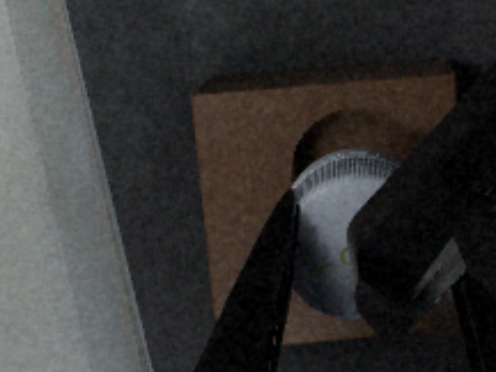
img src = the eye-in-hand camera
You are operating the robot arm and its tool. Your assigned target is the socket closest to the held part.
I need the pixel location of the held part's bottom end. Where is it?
(356,216)
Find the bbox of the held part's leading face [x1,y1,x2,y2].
[284, 148, 427, 282]
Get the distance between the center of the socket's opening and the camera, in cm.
17.5 cm
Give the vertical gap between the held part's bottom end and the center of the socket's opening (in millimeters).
31.1 mm
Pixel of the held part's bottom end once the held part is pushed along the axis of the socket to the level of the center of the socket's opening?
(354,172)
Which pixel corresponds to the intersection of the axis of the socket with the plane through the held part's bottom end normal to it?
(358,215)
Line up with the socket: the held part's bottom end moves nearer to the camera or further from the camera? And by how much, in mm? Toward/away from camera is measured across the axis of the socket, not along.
nearer, 0.2 mm
